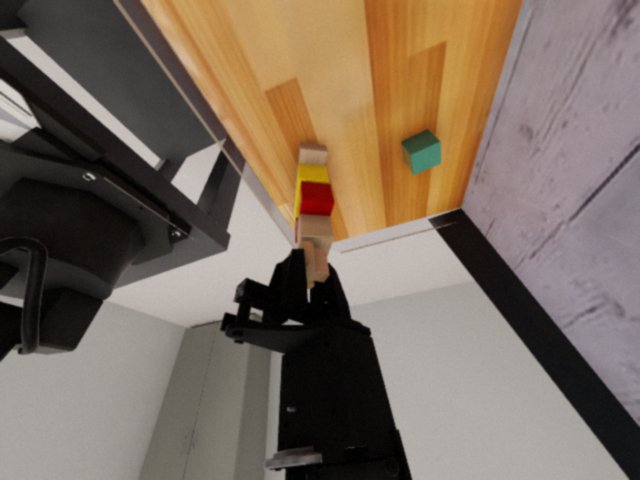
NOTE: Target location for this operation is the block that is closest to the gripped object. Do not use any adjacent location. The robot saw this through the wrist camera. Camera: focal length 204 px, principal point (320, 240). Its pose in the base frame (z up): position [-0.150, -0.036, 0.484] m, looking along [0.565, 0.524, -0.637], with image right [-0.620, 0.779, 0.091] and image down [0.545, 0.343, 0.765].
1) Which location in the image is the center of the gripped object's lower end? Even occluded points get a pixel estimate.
(306, 253)

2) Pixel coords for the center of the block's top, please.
(315, 247)

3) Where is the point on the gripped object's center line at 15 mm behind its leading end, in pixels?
(307, 267)

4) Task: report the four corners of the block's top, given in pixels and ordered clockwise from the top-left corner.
(300, 236), (334, 238), (327, 257), (297, 256)

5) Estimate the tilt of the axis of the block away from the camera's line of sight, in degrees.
52.4°

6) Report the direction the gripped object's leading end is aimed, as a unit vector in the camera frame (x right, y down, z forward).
[-0.07, -0.69, 0.72]

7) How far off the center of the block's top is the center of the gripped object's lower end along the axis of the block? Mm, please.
7.9 mm

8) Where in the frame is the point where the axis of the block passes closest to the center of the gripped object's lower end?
(315, 254)

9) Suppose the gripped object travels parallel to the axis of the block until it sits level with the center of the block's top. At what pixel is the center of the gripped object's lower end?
(306, 246)

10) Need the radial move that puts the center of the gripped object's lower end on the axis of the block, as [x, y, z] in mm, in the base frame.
[-3.0, 8.0, 0.0]

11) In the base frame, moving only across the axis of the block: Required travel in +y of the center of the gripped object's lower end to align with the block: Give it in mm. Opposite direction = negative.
8.0

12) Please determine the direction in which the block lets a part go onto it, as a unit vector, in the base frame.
[0.00, 0.00, -1.00]

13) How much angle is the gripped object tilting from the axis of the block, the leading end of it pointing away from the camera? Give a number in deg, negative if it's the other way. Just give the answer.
6.4

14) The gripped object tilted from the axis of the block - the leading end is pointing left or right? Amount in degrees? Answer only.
Right, 1.0°

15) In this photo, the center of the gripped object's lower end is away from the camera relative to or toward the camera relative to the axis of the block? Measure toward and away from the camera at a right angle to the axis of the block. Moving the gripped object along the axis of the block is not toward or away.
Toward

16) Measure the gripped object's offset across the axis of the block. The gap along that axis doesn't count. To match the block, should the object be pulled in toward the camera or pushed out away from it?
Pushed out

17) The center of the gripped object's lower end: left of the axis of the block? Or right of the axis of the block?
Left

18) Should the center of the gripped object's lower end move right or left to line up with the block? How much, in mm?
Right, 8.1 mm
